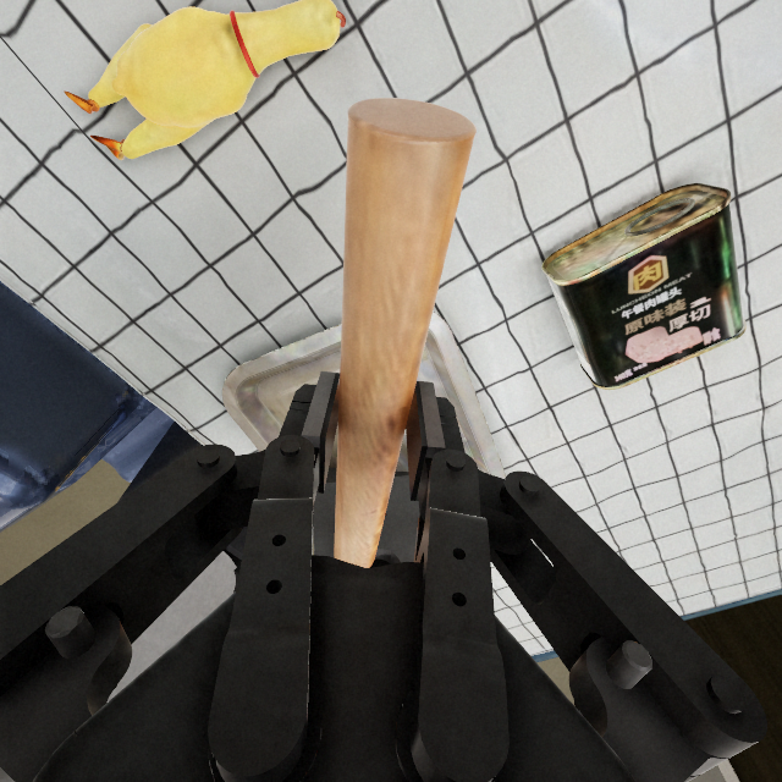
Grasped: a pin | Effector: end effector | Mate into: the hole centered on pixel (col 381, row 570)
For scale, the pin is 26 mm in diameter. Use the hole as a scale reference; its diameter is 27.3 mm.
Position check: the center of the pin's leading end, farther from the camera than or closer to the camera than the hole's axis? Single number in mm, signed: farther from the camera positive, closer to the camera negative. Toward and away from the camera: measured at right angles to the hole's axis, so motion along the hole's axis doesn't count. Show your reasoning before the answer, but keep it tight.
Leading end at [354, 552], hole at [381, 570]
Gap along the axis ≈ 14.0 mm
Pushed straight in, it lands at [353, 560]
Its miss has a component of 1.3 px farther from the camera
Scale that way ≈ 1.58 px/mm
Offset = 1.3 / 1.58 = 0.8 mm
Answer: +0.8

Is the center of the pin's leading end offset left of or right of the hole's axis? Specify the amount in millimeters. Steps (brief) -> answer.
Leading end at [354, 552], hole at [381, 570]
Gap along the axis ≈ 14.0 mm
Pushed straight in, it lands at [353, 560]
Its miss has a component of 29.9 px left
Scale that way ≈ 1.54 px/mm
Offset = 29.9 / 1.54 = 19.4 mm
Answer: 19.4 mm left

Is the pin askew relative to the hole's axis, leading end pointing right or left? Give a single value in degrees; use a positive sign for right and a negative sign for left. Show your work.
Leading end at [354, 552]
50 mm back along its center line: [359, 519]
If it were straight, that would be at [361, 519]
The difference has a component of 1.8 px left
At about 1.86 px/mm, that's 1.8 / 1.86 = 1.0 mm
Its tail end leans asin(1.0 / 50) = 1° that way, so its leading end points right
Answer: +1

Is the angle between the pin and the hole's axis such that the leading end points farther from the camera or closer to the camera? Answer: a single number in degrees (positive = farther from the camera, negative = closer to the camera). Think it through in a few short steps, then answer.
If it were straight, the pin would be seen about 20° from end-on
It's seen about 19° from end-on
Its tail end leans 20 - 19 = 1° closer to the camera, so its leading end points farther from the camera
Answer: +1

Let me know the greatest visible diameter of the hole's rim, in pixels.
44

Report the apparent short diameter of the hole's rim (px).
41

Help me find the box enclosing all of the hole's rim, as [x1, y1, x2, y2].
[360, 549, 402, 592]

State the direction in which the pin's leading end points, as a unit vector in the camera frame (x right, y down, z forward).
[-0.11, 0.66, 0.75]
